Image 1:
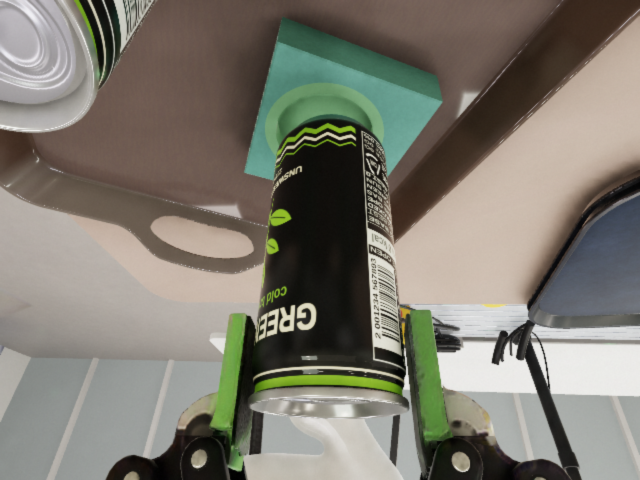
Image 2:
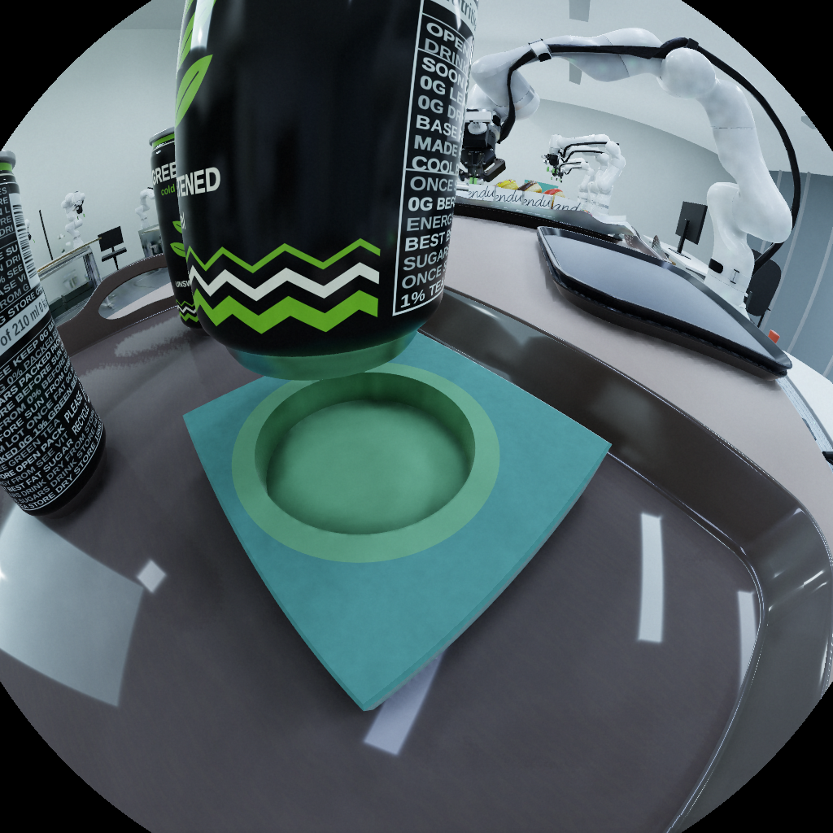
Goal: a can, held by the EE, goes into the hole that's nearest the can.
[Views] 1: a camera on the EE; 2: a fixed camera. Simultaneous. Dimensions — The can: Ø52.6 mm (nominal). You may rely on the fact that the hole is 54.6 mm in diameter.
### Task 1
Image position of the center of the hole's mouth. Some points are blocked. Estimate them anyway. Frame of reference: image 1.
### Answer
[324, 136]

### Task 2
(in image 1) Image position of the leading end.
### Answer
[330, 148]

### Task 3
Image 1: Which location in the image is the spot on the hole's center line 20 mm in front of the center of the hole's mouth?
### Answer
[322, 161]

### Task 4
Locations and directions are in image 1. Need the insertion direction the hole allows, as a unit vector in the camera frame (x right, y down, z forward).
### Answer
[0.05, -0.83, 0.55]

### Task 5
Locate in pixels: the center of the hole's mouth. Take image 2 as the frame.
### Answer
[363, 435]

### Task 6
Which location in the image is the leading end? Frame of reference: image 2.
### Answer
[321, 327]

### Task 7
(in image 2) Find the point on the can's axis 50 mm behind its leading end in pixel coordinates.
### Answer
[321, 98]

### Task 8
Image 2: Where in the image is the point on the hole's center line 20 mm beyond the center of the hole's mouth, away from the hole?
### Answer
[358, 365]

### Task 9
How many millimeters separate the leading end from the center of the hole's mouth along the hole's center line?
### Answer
24.0 mm

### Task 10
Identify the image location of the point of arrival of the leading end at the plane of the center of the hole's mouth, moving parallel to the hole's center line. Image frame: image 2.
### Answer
[331, 408]

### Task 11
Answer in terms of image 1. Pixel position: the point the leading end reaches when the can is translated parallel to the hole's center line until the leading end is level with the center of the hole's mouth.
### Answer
[332, 117]

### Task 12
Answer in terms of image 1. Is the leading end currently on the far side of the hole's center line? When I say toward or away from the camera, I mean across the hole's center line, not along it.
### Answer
no

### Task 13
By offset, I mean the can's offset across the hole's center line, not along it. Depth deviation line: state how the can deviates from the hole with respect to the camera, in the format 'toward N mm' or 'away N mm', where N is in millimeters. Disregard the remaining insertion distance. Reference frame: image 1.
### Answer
toward 13.3 mm

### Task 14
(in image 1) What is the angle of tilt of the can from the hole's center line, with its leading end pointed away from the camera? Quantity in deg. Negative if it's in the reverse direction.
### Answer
-2

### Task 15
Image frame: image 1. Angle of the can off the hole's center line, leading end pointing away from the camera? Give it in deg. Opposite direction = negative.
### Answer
-2

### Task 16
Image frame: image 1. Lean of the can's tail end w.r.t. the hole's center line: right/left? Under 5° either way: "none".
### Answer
none

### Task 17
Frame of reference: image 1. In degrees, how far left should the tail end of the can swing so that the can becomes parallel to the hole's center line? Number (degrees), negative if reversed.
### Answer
1
